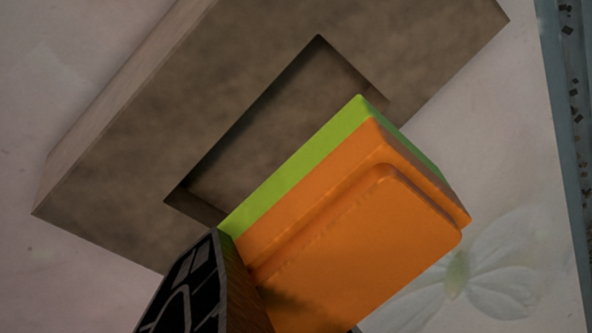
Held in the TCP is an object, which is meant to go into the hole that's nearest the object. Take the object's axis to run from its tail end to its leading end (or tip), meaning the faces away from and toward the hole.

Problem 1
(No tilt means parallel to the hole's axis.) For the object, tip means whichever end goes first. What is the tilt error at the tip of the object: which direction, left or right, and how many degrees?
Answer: Right, 5°
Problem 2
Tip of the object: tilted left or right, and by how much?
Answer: Right by 5°
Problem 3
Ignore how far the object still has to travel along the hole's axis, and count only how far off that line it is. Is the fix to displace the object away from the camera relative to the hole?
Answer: No
